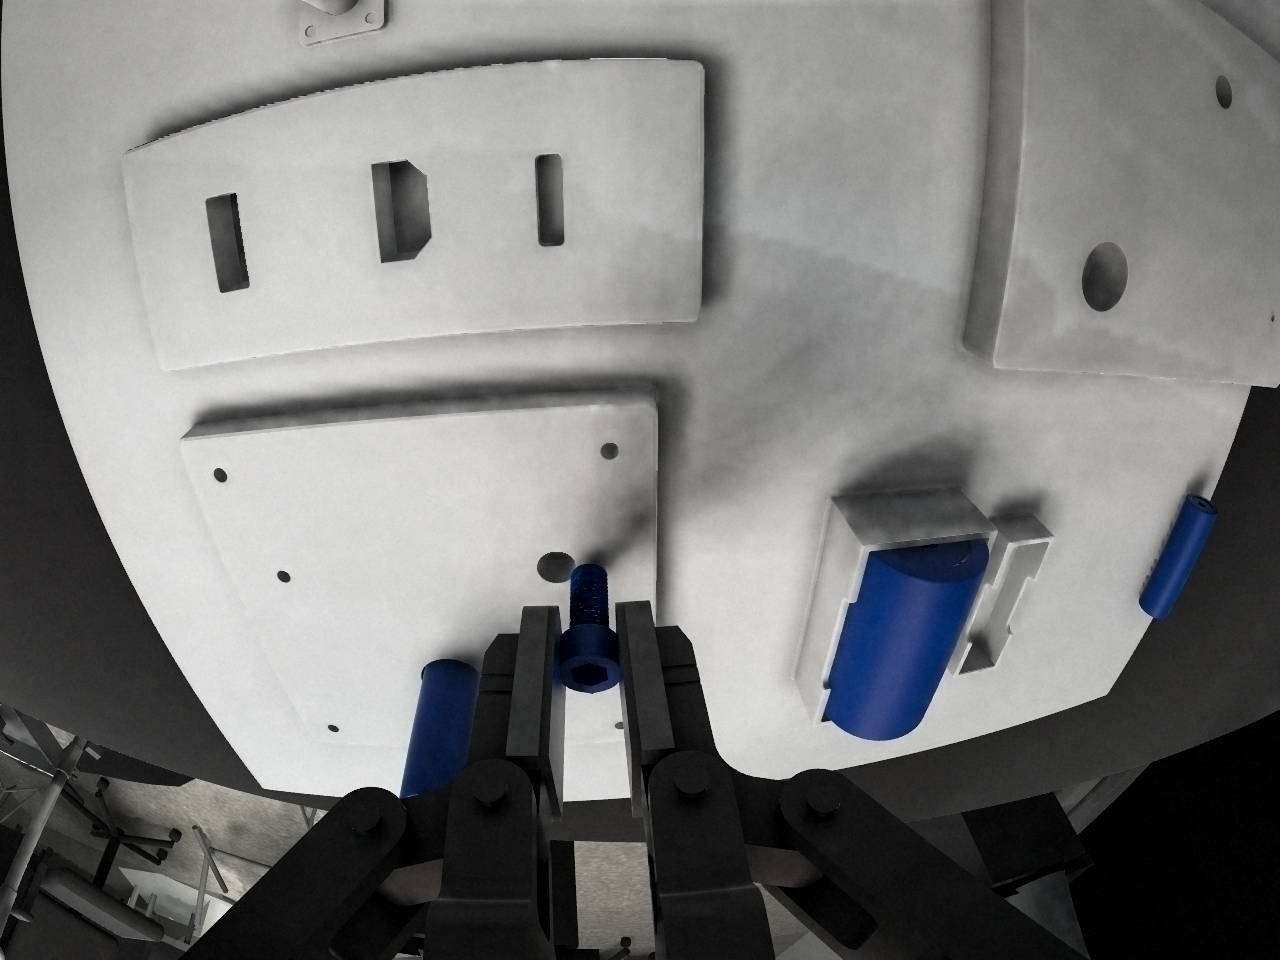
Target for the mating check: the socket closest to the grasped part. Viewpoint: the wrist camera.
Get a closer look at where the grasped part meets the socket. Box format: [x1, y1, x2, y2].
[490, 540, 660, 710]
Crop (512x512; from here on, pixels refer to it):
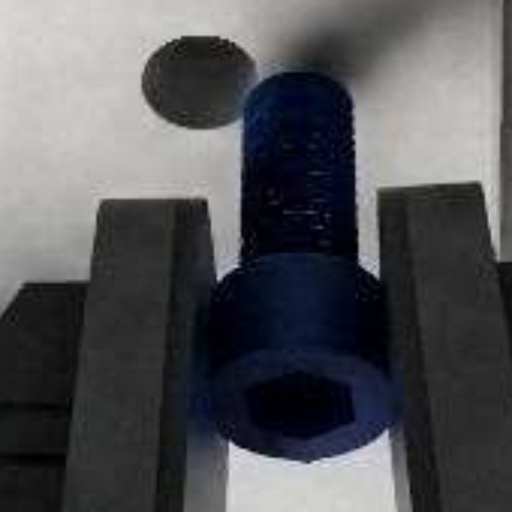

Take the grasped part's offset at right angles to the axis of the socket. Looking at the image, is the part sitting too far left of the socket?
No

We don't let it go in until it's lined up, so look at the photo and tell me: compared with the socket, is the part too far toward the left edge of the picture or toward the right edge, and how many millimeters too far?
Toward the right edge, 7.3 mm

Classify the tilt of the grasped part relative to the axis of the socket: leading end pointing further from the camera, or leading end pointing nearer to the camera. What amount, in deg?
nearer, 5°

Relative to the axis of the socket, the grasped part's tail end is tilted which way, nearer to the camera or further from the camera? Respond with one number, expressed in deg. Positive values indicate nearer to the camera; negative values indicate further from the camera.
-5

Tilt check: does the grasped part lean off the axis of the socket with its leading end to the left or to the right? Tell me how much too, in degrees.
right, 1°

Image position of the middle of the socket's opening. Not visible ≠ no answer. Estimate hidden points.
x=201, y=84

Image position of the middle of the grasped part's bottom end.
x=298, y=105

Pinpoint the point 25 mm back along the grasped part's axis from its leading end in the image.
x=300, y=369

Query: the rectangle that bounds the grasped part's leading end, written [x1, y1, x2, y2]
[243, 65, 353, 144]

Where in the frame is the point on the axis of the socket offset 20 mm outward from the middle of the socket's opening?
x=197, y=266

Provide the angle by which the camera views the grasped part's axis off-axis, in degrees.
44°

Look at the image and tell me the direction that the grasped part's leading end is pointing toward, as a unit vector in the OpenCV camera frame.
[-0.07, -0.57, 0.82]

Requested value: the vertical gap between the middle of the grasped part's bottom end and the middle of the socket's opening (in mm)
3.0 mm

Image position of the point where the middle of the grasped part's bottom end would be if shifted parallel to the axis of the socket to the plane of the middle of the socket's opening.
x=297, y=81

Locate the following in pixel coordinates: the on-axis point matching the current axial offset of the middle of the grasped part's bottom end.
x=200, y=108

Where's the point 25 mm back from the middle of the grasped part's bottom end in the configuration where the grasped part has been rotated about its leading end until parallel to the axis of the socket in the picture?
x=310, y=347
